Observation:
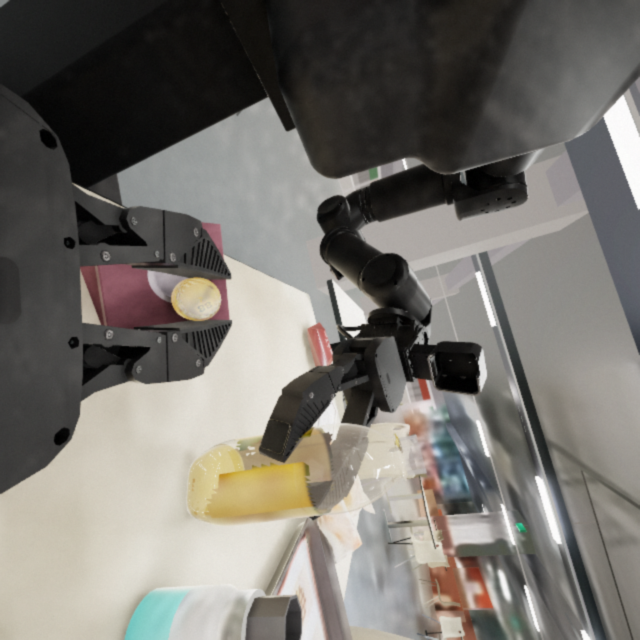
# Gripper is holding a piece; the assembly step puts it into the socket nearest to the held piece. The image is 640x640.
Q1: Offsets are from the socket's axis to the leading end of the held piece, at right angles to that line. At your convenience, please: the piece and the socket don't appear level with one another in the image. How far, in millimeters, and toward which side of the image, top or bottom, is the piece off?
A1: Toward the bottom, 17.2 mm
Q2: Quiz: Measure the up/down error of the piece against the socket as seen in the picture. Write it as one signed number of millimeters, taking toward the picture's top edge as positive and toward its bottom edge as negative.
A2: -17.2 mm
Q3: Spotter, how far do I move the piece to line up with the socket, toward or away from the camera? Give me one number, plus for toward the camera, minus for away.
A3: +5.1 mm
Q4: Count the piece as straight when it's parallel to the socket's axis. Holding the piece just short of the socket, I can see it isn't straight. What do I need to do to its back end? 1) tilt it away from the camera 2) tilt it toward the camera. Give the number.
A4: 1
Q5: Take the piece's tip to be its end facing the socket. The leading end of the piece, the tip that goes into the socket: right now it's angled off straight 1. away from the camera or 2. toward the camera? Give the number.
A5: 1
